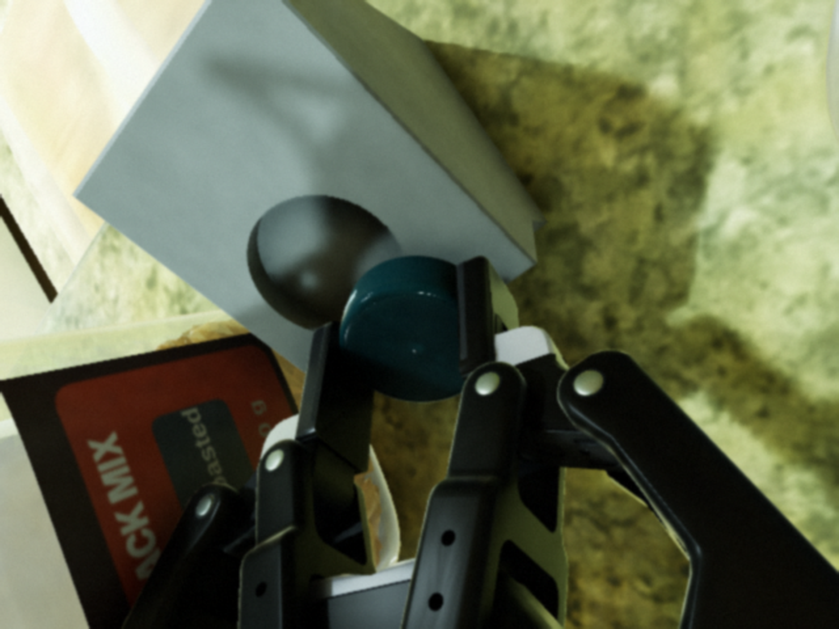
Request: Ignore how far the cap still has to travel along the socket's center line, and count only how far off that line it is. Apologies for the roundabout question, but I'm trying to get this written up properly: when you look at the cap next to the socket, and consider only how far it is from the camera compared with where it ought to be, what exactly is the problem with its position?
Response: It's too far from the camera
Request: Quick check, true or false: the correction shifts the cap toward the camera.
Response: True
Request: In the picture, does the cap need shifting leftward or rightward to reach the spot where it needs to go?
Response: It needs shifting leftward.
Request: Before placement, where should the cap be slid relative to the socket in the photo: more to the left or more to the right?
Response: It should be slid more to the left.
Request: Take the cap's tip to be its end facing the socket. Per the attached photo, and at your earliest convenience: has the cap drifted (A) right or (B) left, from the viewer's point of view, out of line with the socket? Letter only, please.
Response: A
